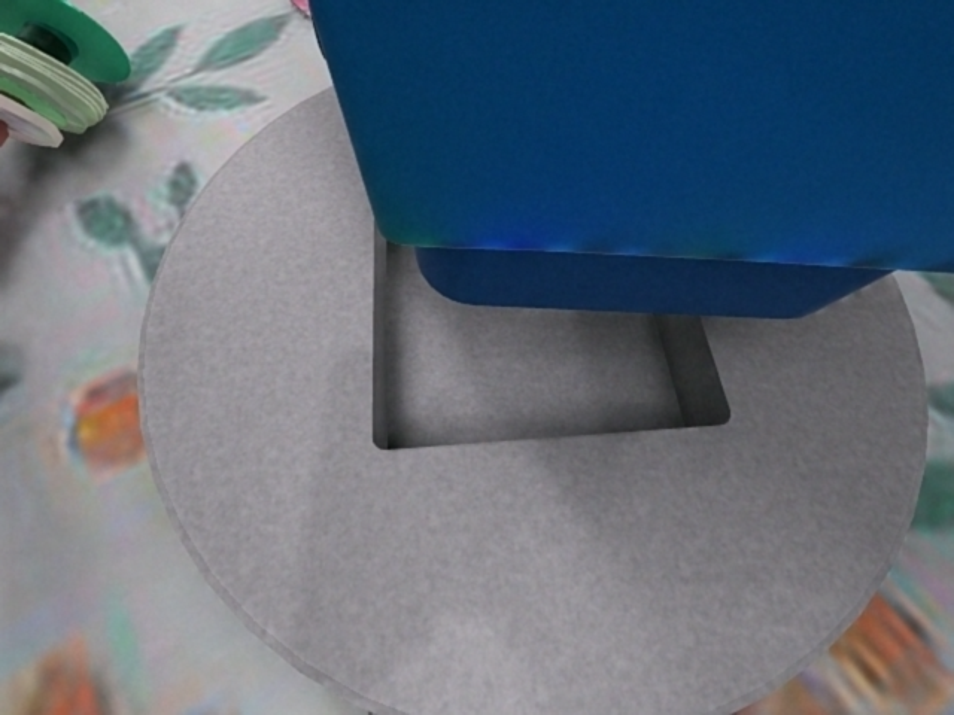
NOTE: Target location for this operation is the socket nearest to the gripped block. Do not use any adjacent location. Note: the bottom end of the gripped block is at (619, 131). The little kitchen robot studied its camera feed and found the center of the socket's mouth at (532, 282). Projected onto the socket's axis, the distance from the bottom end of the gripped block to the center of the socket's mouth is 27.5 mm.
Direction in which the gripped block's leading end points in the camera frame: [-0.03, 0.27, 0.96]
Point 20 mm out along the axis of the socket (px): (548, 210)
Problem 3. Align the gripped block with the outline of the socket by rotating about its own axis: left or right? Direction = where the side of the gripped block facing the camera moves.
Right
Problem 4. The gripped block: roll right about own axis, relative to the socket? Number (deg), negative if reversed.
-7
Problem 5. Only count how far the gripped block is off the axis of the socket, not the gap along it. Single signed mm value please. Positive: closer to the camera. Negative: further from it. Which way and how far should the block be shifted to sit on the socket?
11.3
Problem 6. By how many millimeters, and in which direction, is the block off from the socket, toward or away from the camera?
11.3 mm away from the camera
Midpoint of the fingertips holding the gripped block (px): (678, 17)
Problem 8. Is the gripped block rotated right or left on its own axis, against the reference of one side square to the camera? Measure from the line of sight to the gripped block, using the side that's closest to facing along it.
Right
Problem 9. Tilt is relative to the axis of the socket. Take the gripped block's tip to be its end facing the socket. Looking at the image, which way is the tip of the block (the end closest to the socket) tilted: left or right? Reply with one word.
left
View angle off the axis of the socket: 35°
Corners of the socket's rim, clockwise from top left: (373, 172), (649, 159), (734, 423), (372, 452)
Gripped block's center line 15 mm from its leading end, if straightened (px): (655, 27)
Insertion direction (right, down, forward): [-0.02, 0.42, 0.91]
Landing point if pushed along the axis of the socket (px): (580, 246)
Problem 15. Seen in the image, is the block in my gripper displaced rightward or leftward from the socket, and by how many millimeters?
Rightward, 7.0 mm
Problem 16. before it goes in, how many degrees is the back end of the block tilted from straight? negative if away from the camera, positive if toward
+9°
